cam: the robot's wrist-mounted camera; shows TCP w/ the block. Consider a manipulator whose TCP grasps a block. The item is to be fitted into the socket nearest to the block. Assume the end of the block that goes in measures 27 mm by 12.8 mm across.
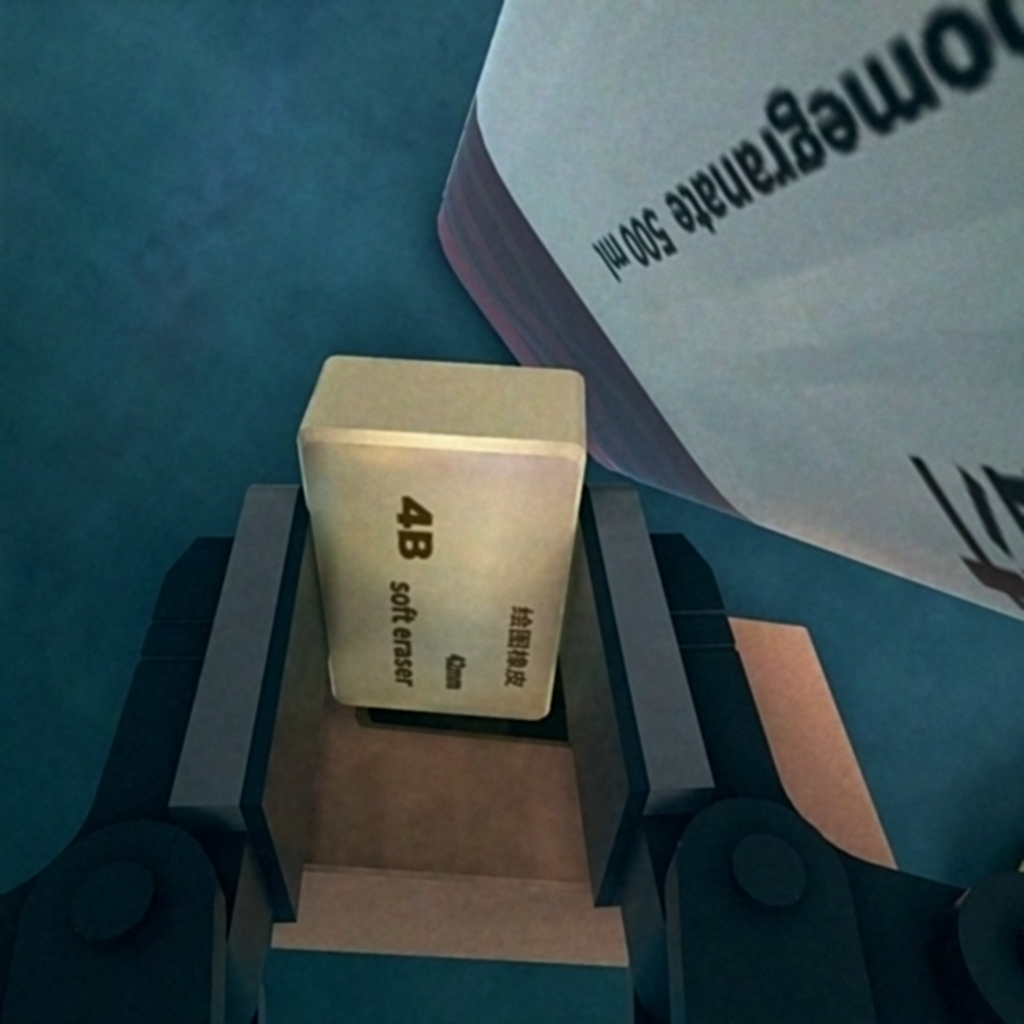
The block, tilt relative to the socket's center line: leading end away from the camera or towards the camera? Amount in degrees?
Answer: away, 4 degrees
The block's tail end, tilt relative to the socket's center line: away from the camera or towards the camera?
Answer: towards
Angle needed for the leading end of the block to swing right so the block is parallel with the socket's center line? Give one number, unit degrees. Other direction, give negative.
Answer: -10
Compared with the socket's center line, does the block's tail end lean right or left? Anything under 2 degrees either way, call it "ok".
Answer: left
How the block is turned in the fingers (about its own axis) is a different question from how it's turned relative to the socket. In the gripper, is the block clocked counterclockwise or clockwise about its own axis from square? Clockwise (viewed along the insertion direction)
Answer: clockwise
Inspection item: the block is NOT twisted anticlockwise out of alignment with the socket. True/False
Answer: True
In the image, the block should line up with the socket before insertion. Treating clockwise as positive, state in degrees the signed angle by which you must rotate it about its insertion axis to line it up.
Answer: -5°
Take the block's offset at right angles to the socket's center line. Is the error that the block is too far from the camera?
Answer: No
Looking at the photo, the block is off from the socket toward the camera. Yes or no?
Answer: Yes
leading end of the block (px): (446, 675)
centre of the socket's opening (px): (491, 677)
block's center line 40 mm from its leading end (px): (442, 429)
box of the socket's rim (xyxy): [366, 612, 612, 746]
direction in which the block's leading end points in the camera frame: [-0.04, 0.73, 0.68]
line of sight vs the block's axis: 36 degrees
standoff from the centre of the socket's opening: 4.4 mm
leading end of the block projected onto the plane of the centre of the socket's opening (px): (440, 696)
